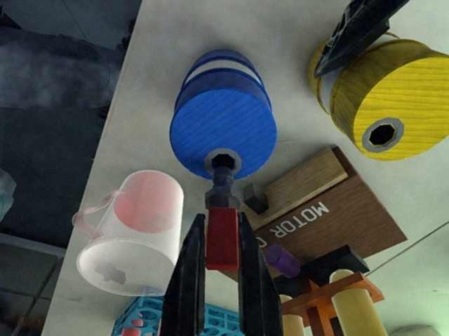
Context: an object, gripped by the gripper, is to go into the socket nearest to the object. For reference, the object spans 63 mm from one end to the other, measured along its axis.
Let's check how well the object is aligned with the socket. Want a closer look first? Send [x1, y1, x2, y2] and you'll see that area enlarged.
[170, 140, 270, 240]
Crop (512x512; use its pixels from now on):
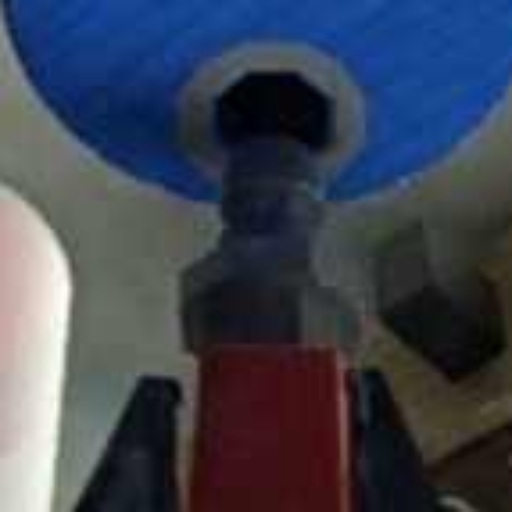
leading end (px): (272, 162)
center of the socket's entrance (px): (271, 122)
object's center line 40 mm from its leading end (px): (269, 468)
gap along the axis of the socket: 3 mm
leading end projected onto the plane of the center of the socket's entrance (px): (272, 147)

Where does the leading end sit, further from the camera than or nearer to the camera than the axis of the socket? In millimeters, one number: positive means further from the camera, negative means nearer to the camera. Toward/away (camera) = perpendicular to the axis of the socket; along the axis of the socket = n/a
4

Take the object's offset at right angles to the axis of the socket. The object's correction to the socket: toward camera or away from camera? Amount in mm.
Toward camera, 4 mm.

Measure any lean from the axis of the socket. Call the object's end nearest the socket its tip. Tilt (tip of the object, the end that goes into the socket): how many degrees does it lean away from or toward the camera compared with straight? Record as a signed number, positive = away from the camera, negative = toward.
-10°

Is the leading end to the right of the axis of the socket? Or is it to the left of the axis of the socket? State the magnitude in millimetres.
0 mm
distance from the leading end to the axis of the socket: 4 mm
